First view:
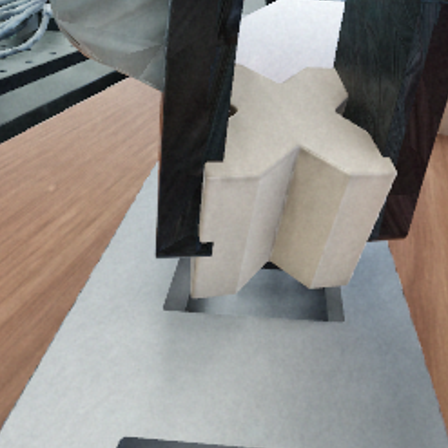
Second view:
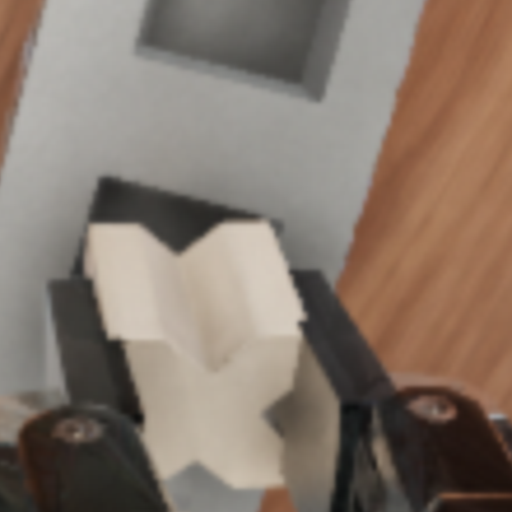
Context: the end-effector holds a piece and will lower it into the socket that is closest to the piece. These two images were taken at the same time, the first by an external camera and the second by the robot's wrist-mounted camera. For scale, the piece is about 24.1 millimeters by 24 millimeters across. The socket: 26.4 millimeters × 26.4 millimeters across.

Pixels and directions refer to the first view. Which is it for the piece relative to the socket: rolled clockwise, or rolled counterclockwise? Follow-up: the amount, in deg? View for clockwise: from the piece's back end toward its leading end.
14° counterclockwise

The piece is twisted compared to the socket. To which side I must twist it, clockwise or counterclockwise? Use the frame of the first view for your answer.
Clockwise

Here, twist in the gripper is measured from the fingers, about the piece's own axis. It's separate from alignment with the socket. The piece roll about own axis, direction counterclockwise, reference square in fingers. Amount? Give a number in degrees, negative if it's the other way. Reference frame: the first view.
-1

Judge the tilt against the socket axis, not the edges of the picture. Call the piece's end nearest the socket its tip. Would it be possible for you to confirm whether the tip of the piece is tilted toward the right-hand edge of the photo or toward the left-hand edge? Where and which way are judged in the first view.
It is tilted toward the left-hand edge.

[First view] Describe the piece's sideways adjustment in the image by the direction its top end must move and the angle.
Left, 7°

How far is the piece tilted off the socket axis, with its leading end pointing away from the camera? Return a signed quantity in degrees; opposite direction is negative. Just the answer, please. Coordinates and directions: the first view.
15

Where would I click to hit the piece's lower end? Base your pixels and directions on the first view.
(261, 224)

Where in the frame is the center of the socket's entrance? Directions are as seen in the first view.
(259, 253)

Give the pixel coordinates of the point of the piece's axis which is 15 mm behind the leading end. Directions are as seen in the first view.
(276, 161)

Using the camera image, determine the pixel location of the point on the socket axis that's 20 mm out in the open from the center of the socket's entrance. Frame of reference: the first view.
(264, 148)

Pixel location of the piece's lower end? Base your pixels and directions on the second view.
(172, 298)

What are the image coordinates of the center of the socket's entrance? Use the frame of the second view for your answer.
(166, 288)

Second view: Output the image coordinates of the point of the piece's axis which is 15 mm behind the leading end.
(189, 367)

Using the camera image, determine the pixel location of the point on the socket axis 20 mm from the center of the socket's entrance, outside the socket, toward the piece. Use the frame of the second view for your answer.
(182, 339)

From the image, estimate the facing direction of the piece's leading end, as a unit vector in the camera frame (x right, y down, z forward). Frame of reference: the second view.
[-0.01, -0.50, 0.87]

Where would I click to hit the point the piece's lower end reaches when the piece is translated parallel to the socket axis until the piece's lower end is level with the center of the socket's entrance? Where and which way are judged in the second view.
(168, 285)

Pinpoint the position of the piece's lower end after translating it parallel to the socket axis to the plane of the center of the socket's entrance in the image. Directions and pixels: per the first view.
(259, 251)
